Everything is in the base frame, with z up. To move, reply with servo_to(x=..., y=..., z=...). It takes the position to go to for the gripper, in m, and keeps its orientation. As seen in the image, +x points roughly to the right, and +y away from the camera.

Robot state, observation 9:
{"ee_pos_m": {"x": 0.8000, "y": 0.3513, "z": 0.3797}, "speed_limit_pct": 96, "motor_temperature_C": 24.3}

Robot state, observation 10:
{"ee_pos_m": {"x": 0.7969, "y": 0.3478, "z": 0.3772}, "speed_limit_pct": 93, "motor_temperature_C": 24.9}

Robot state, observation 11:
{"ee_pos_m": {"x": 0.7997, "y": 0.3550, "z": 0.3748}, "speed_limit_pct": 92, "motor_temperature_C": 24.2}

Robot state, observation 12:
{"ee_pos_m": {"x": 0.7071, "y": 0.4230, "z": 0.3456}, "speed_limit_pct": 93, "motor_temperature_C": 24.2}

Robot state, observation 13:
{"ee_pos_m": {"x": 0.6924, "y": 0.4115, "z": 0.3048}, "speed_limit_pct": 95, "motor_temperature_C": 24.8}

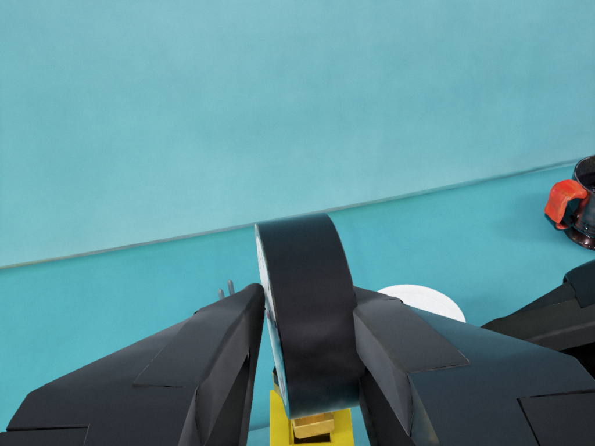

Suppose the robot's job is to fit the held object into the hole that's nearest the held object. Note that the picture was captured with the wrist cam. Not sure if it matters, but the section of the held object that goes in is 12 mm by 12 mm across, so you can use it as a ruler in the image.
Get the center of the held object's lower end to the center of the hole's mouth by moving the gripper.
servo_to(x=0.6922, y=0.4134, z=0.3006)
